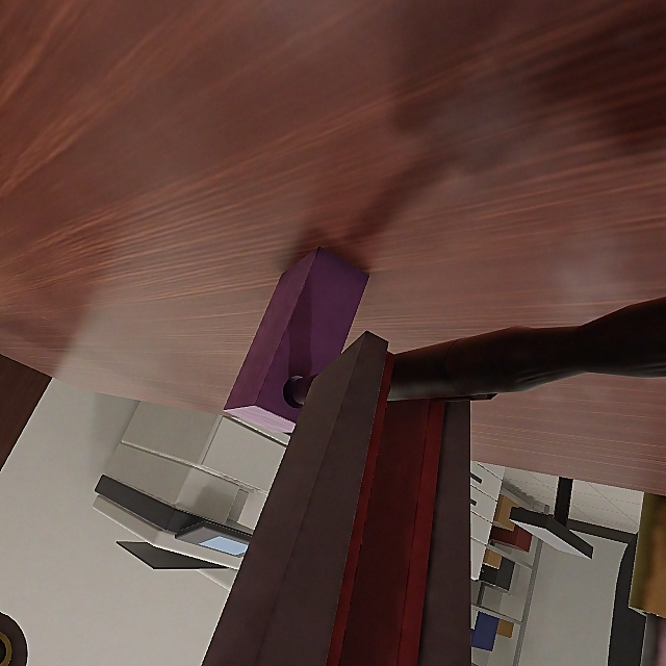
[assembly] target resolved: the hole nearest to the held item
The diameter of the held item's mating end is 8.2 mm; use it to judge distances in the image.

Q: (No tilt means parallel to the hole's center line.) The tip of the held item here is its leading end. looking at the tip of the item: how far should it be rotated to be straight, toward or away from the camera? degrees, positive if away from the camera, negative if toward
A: -6°

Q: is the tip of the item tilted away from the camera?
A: yes
